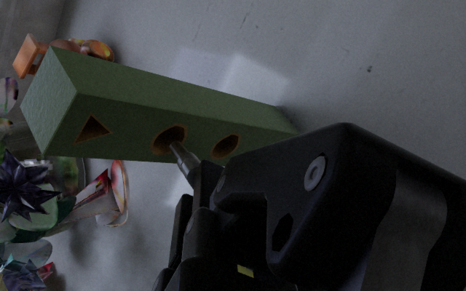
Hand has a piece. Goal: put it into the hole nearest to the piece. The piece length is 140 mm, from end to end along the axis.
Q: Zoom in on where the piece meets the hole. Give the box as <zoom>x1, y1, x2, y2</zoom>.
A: <zoom>120, 110, 220, 210</zoom>
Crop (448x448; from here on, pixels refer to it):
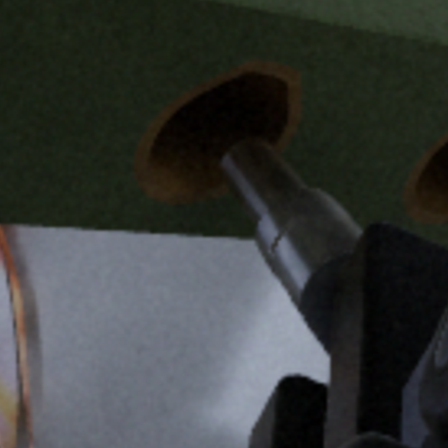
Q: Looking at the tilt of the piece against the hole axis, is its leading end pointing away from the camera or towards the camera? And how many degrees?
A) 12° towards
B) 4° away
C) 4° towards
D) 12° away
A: D
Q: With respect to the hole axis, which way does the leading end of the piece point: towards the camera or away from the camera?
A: away
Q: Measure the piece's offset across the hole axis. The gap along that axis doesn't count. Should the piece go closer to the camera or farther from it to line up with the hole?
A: Closer
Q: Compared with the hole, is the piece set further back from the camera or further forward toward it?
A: Further back
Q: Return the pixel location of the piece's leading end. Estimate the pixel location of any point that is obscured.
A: (246, 161)
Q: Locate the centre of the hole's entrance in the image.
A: (222, 133)
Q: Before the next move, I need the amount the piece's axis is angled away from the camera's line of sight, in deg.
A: 43°
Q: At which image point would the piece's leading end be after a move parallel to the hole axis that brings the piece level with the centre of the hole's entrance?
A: (232, 141)
